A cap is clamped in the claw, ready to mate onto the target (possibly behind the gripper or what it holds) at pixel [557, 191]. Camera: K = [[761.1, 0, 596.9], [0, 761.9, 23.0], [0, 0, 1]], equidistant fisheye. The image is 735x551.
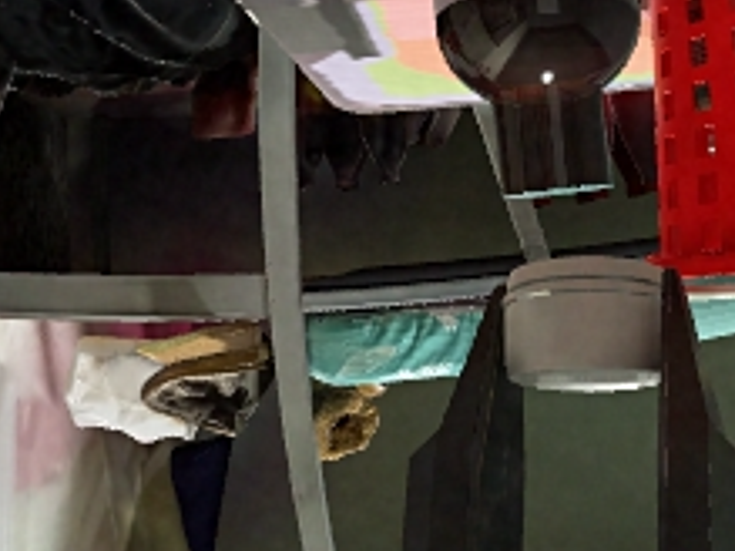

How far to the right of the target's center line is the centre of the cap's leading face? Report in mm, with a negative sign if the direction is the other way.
+3.9
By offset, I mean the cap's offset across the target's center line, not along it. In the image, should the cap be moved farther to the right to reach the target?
No
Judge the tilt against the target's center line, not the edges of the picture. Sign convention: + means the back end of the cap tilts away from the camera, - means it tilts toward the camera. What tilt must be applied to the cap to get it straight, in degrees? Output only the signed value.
+19
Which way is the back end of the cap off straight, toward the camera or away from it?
Toward the camera, by 19°.
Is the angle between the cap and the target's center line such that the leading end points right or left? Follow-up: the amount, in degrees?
7° right
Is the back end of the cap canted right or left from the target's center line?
Left
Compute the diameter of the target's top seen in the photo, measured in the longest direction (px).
112
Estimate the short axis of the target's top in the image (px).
6
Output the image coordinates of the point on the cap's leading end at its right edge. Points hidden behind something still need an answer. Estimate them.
x=669, y=276
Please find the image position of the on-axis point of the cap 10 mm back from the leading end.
x=589, y=331
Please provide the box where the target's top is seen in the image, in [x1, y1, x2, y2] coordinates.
[502, 184, 613, 198]
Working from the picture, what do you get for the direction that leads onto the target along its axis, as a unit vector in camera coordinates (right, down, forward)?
[-0.12, -0.96, 0.26]
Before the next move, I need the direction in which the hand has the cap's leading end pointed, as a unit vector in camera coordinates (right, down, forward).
[-0.01, -0.82, 0.57]
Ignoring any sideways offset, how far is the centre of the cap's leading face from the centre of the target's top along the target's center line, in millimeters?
16.7 mm
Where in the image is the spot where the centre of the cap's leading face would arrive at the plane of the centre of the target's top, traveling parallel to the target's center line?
x=577, y=186
